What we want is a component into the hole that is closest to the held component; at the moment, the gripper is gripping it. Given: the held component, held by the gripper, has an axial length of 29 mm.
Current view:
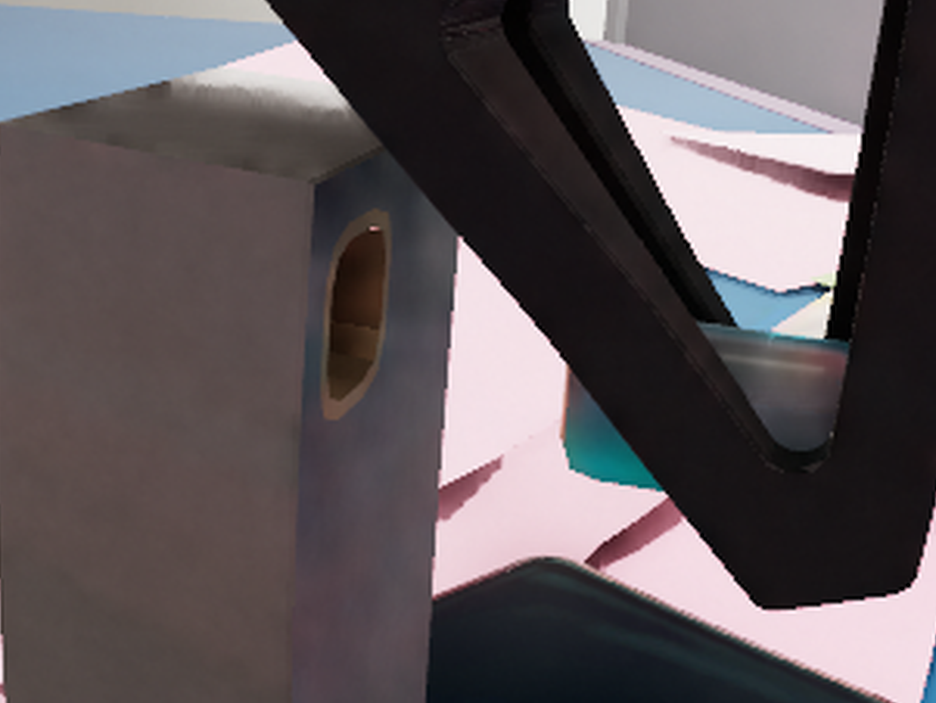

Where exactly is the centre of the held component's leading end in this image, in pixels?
(570, 388)
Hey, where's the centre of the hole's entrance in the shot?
(357, 312)
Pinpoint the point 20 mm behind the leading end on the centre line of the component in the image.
(781, 420)
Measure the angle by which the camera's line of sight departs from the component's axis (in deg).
78 deg
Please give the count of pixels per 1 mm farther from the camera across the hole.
3.2
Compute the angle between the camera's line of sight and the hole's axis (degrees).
72 deg
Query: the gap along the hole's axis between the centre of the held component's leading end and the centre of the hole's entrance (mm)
21.7 mm
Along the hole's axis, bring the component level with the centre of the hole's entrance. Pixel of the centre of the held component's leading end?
(353, 349)
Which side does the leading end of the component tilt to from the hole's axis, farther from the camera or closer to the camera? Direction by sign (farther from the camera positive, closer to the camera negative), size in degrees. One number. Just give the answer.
3
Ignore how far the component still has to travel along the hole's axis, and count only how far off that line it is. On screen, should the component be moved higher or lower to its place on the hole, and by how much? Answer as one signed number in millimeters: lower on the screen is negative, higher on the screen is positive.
+3.6 mm
